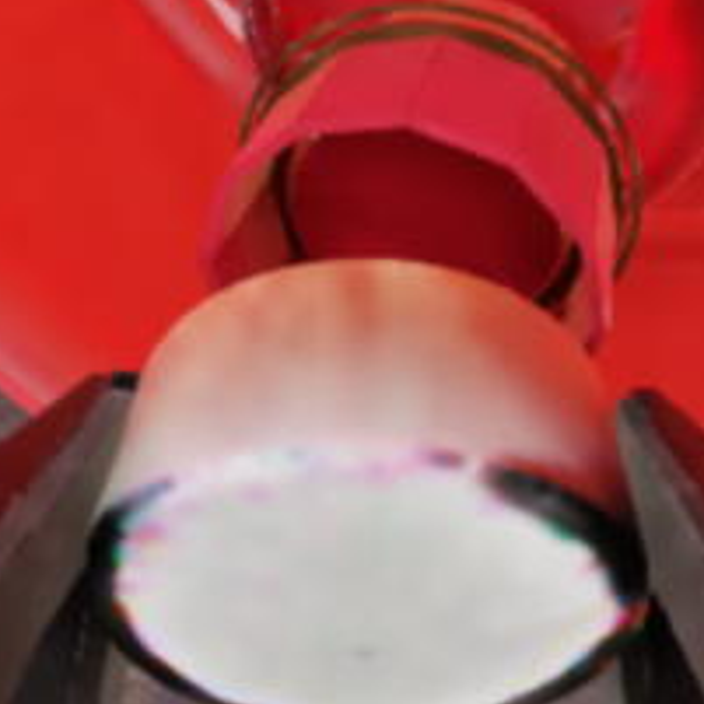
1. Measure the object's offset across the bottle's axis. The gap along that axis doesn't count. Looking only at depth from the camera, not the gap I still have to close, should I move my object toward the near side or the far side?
Toward the near side.

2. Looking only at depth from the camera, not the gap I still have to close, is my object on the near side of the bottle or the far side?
It's on the far side.

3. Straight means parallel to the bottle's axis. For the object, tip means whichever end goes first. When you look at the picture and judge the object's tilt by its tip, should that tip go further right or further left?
The tip should go further right.
